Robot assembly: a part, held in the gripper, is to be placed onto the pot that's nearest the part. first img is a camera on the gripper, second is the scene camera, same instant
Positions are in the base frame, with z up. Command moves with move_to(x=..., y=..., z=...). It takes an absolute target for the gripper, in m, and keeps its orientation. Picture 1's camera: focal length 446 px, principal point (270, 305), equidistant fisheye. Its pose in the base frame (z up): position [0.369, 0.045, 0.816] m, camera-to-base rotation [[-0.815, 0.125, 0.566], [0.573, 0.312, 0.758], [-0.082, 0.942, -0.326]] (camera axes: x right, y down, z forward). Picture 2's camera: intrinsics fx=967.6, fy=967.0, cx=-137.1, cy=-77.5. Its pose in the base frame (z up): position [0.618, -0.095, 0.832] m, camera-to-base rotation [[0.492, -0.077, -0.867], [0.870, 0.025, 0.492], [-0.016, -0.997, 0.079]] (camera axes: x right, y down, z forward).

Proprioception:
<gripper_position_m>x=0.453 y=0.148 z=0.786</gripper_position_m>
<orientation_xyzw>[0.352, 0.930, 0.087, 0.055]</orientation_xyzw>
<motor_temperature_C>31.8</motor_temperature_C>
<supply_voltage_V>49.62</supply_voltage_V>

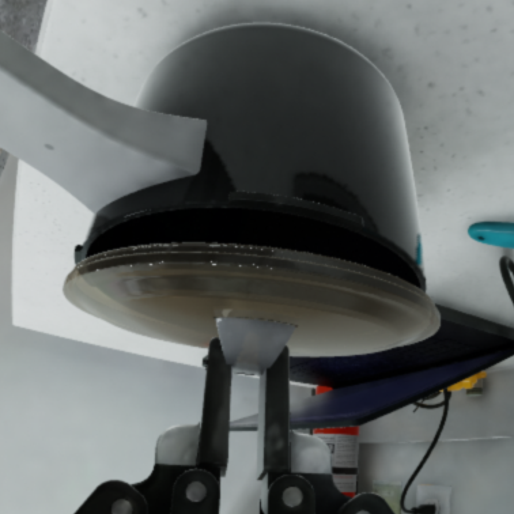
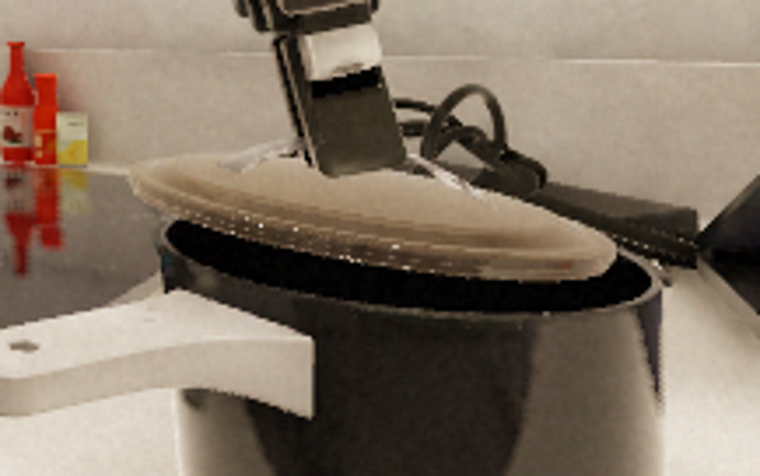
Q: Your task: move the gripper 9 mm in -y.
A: move_to(x=0.453, y=0.139, z=0.786)
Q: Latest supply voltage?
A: 49.62 V
